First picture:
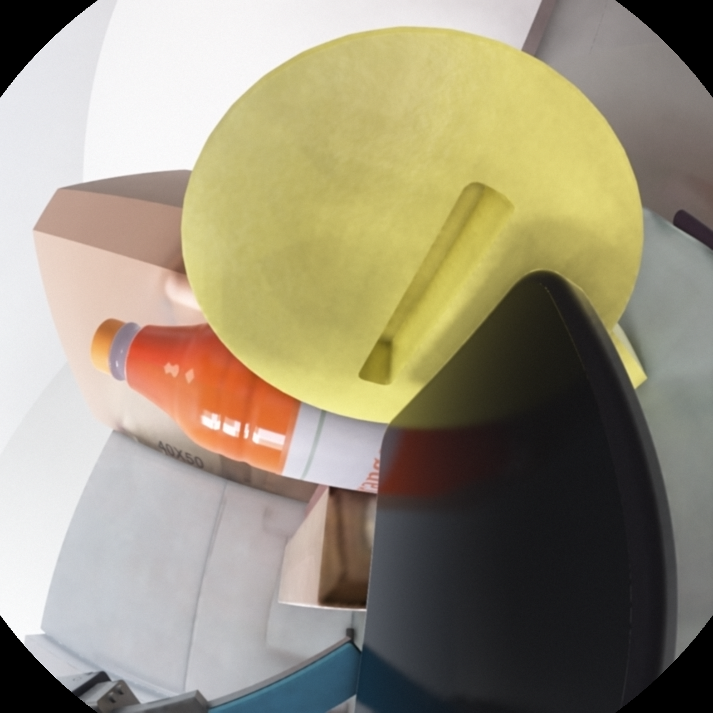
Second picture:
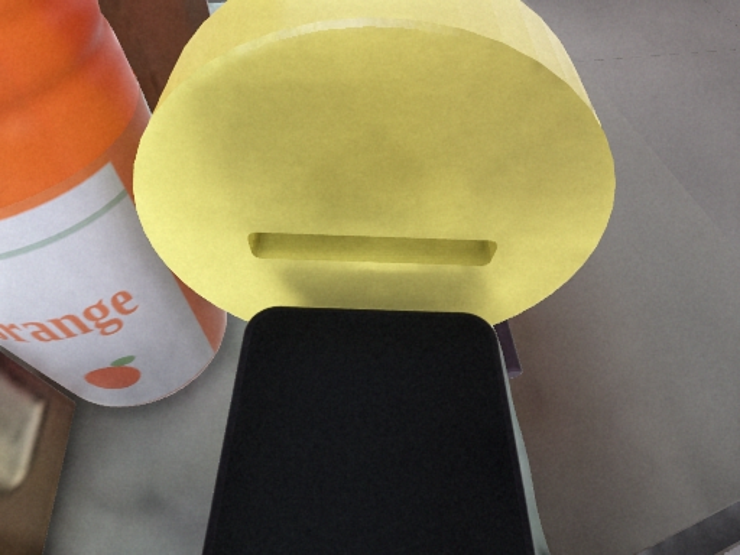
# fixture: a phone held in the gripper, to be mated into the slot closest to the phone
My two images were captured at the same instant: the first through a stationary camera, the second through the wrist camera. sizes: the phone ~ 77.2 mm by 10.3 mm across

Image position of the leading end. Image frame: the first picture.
[453, 370]
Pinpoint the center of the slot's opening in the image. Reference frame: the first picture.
[420, 310]
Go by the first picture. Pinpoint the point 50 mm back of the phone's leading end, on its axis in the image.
[463, 582]
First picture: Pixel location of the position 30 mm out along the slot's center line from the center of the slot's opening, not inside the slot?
[425, 399]
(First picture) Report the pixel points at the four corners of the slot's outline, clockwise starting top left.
[469, 176], [519, 203], [388, 386], [355, 378]
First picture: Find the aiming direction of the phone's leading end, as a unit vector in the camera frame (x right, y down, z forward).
[0.10, -0.77, 0.63]
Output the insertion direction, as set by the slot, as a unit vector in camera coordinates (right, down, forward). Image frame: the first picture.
[0.10, -0.77, 0.63]
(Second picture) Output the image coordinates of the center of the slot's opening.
[372, 249]
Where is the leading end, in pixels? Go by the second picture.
[372, 314]
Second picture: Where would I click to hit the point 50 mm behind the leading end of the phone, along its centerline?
[371, 483]
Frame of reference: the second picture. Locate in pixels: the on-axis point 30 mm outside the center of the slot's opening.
[372, 331]
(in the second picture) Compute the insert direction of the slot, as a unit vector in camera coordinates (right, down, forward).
[0.01, -0.82, 0.57]
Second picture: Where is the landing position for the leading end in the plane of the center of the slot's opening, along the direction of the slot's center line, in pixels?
[372, 265]
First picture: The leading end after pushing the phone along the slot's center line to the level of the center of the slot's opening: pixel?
[446, 318]
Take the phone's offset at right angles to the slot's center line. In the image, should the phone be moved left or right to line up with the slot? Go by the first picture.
Left
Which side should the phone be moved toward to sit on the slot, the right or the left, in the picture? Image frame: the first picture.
left
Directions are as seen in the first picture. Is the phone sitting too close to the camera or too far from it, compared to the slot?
Too far
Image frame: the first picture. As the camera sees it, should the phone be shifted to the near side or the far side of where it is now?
the near side
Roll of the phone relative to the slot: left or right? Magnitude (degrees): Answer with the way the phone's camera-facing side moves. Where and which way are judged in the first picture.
right, 1 deg
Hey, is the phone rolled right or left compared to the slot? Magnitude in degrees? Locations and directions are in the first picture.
right, 1 deg
